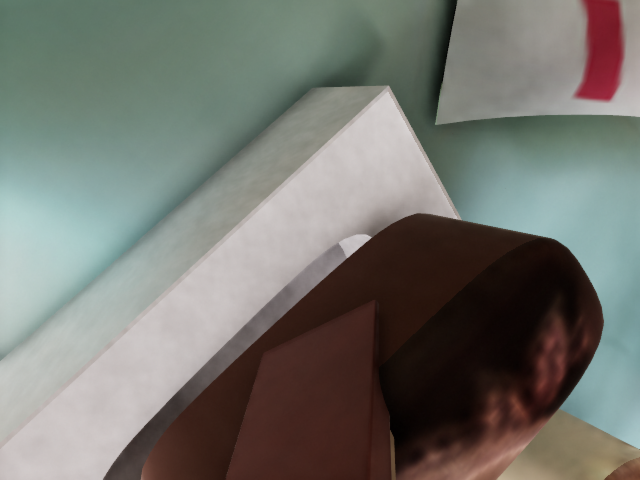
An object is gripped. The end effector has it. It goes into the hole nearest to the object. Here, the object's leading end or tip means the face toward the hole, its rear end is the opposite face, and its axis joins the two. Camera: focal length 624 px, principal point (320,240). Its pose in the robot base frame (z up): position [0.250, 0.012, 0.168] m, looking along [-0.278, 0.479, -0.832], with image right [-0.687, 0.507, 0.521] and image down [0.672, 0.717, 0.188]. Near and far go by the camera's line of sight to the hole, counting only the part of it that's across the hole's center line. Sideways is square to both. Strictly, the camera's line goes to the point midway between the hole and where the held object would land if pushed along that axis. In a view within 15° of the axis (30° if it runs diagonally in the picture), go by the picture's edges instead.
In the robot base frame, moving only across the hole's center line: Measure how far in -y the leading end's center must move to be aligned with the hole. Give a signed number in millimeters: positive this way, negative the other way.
-1.7
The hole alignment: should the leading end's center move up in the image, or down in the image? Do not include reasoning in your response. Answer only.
Down
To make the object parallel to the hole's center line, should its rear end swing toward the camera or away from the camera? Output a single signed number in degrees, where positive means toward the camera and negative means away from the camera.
-8
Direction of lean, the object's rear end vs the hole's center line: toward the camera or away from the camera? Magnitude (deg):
Toward, 8 degrees
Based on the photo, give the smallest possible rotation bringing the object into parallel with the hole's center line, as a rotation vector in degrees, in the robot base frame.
[-8, -5, 0]
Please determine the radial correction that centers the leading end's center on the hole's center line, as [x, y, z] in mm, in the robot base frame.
[9.2, 1.7, 0.0]
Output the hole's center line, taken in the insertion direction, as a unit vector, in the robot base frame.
[0.00, 0.00, -1.00]
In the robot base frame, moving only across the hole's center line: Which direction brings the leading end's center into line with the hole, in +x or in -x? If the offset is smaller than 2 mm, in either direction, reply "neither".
+x
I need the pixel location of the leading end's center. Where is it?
(318,369)
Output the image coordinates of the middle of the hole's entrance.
(265,386)
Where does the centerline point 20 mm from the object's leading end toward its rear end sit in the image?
(362,408)
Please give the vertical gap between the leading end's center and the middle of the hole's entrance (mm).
11.3 mm
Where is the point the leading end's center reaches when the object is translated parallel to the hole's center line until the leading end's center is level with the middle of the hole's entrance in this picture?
(291,350)
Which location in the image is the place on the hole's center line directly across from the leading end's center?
(290,407)
